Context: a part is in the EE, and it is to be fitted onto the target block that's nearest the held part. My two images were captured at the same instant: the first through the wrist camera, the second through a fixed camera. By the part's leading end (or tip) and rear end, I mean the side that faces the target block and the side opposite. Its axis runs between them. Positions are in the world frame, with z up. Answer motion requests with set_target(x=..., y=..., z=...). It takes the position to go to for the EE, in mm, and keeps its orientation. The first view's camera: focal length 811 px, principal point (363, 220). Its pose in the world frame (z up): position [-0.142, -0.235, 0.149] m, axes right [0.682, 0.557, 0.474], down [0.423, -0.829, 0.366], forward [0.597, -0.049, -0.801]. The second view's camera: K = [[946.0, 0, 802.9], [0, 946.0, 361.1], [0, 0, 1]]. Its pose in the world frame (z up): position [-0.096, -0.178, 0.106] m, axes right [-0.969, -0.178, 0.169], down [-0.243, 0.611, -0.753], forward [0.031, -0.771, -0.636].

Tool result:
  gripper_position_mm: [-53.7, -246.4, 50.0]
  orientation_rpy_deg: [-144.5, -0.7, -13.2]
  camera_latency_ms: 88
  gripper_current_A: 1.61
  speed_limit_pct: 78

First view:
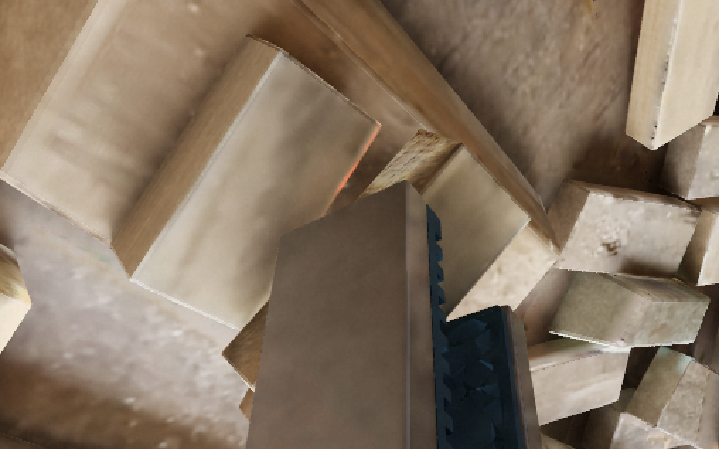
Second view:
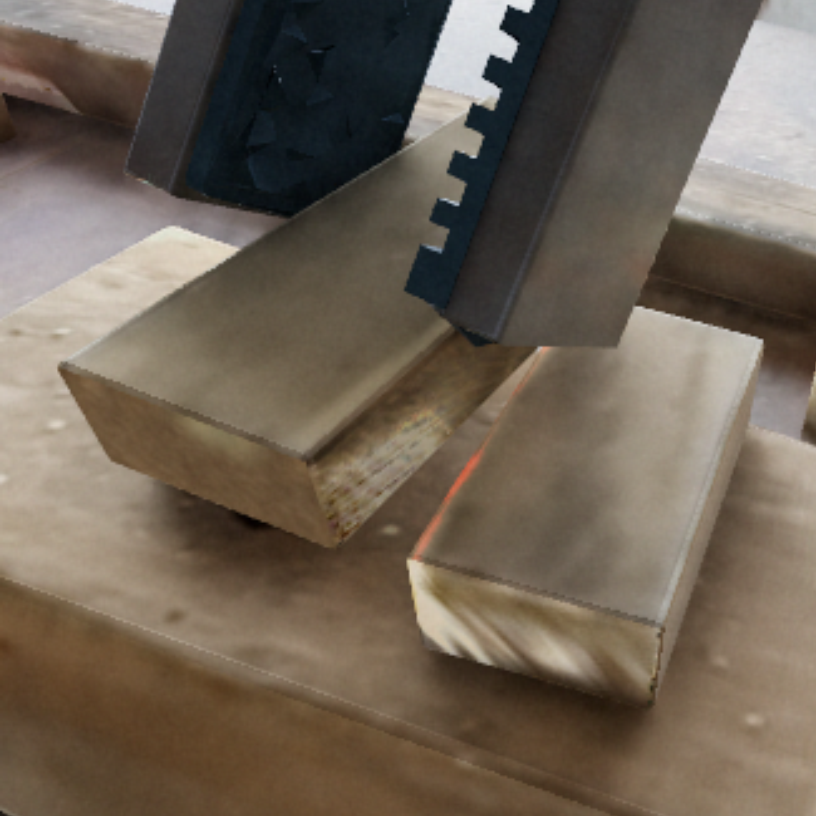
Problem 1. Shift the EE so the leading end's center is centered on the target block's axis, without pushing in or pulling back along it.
set_target(x=-75.0, y=-245.2, z=50.0)
